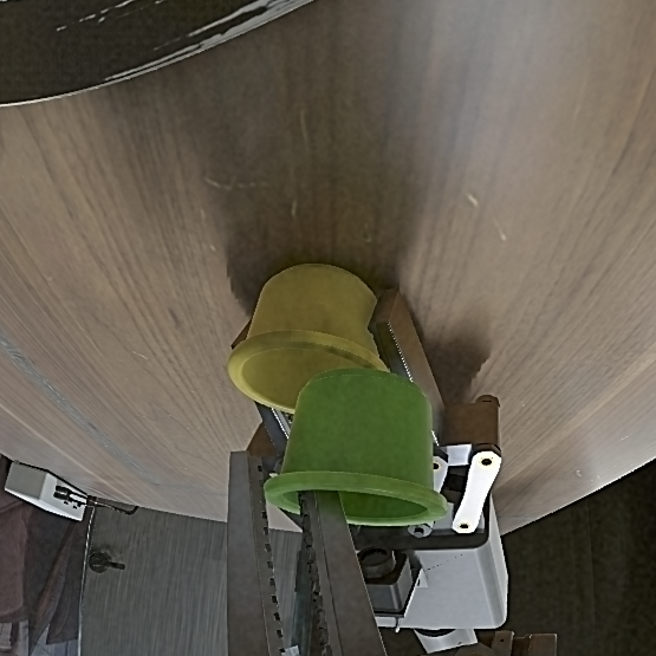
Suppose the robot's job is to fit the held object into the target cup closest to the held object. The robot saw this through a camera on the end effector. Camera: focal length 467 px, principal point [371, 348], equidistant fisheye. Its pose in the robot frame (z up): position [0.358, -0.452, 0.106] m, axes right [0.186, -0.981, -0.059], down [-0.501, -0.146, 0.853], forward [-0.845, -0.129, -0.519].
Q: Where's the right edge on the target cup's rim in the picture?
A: [375, 392]

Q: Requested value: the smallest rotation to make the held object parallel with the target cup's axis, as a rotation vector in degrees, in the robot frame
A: [1, 0, 0]

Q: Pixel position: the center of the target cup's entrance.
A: [307, 384]

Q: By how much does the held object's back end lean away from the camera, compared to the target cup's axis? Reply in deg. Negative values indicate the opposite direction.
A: 0.3

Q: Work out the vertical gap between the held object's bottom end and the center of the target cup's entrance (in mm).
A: 8.5 mm

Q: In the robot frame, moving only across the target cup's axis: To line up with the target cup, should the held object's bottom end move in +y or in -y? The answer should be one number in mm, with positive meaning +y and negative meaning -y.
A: 17.5

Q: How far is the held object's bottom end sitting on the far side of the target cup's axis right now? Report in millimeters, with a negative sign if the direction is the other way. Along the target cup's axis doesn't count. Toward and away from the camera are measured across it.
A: -13.5

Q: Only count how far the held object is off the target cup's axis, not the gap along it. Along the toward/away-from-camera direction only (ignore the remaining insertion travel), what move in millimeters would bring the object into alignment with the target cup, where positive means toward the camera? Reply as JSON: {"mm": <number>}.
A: {"mm": -13.5}

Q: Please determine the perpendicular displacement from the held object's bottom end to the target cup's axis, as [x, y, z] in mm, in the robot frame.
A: [-14.8, 17.5, 0.0]

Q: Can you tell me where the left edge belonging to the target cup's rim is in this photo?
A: [241, 377]

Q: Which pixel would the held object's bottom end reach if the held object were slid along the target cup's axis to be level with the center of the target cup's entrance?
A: [367, 372]

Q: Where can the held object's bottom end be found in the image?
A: [365, 396]

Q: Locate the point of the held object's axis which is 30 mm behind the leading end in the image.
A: [355, 494]

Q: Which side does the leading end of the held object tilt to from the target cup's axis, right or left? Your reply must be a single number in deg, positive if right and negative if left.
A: 1.5

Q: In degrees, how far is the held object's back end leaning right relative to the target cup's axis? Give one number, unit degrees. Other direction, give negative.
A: -1.5
